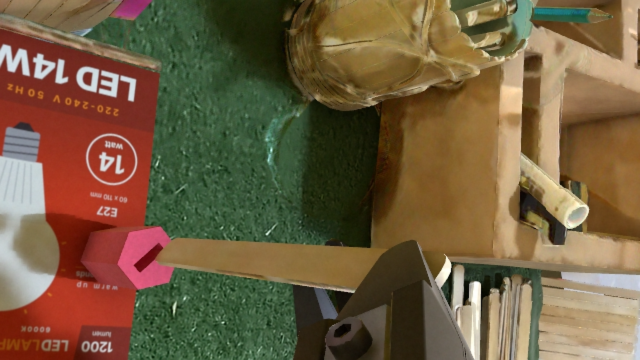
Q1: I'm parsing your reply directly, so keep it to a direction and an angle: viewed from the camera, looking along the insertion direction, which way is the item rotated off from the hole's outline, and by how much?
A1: counterclockwise 6°

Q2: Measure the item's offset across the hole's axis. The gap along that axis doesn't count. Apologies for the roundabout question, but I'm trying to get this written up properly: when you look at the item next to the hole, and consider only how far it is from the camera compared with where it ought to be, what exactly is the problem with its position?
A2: It's too close to the camera

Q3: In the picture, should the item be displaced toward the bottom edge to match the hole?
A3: Yes

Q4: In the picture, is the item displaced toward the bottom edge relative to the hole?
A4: No

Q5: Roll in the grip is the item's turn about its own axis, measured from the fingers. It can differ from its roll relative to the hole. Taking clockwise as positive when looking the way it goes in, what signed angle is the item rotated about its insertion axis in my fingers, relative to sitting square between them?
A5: -7°

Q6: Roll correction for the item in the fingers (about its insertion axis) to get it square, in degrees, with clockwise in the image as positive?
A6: 7°
